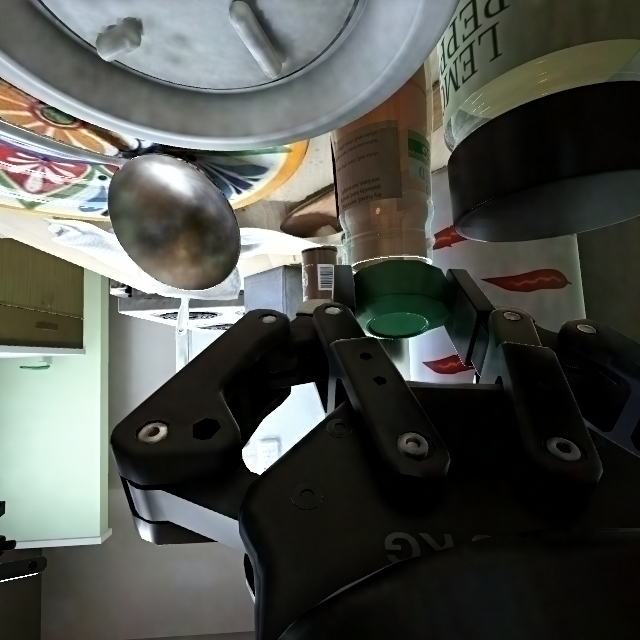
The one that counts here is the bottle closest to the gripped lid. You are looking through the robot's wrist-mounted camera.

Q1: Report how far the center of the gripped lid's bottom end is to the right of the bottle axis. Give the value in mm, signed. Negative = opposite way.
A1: 1.8
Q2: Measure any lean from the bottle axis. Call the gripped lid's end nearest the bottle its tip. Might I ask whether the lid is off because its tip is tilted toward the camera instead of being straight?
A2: No
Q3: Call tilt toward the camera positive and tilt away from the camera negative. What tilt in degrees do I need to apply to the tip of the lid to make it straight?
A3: +21.2°
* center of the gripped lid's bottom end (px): [395, 287]
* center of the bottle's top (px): [389, 266]
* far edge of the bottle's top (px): [390, 274]
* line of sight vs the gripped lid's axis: 59.5°
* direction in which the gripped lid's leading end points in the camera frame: [0.03, -0.90, 0.44]
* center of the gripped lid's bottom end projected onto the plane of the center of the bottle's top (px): [394, 266]
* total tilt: 21.2°
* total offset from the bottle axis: 1.8 mm
